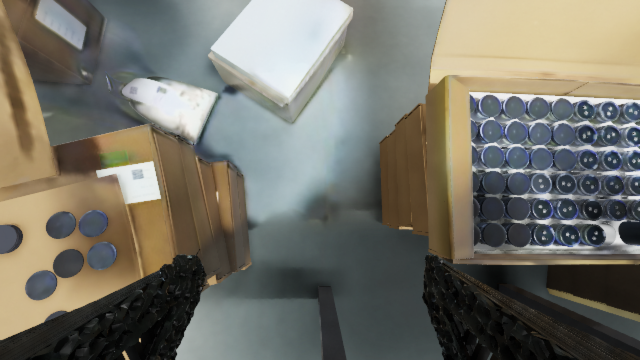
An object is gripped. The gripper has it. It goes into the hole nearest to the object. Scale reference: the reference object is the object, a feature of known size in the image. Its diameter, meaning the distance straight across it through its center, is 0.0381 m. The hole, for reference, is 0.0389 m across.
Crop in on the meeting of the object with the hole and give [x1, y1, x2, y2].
[540, 190, 640, 290]
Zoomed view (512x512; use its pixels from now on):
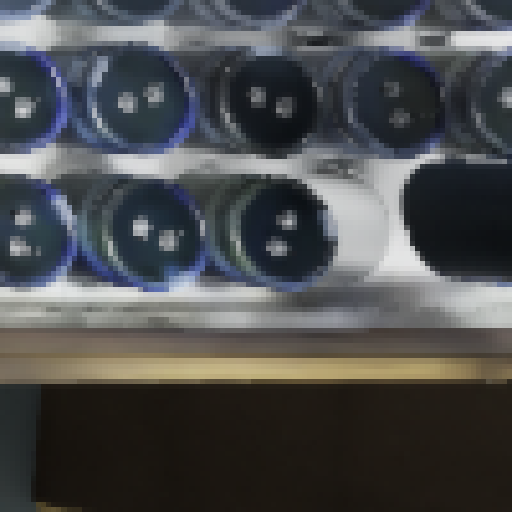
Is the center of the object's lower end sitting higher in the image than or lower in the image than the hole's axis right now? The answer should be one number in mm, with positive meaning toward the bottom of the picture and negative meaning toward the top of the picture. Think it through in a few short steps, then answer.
Leading end at (444, 217), hole at (336, 225)
Gap along the axis ≈ 21.5 mm
Pushed straight in, it lands at (358, 207)
Its miss has a component of 20.4 px toward the top of the picture
Scale that way ≈ 2.87 px/mm
Offset = 20.4 / 2.87 = 7.1 mm
So: -7.1
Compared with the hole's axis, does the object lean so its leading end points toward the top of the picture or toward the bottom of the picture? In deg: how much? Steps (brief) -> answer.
Leading end at (444, 217)
10 mm back along its center line: (490, 219)
If it were straight, that would be at (487, 222)
The difference has a component of 3.1 px toward the top of the picture
At about 3.11 px/mm, that's 3.1 / 3.11 = 1.0 mm
Its back end leans asin(1.0 / 10) = 6° that way, so its leading end points toward the bottom of the picture
So: Down, 6°
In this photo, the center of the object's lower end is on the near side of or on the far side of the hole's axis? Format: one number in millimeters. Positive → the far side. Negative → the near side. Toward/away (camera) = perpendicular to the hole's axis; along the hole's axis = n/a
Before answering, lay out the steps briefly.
Leading end at (444, 217), hole at (336, 225)
Gap along the axis ≈ 21.5 mm
Pushed straight in, it lands at (358, 207)
Its miss has a component of 21.7 px to the far side
Scale that way ≈ 2.76 px/mm
Offset = 21.7 / 2.76 = 7.9 mm
So: 7.9
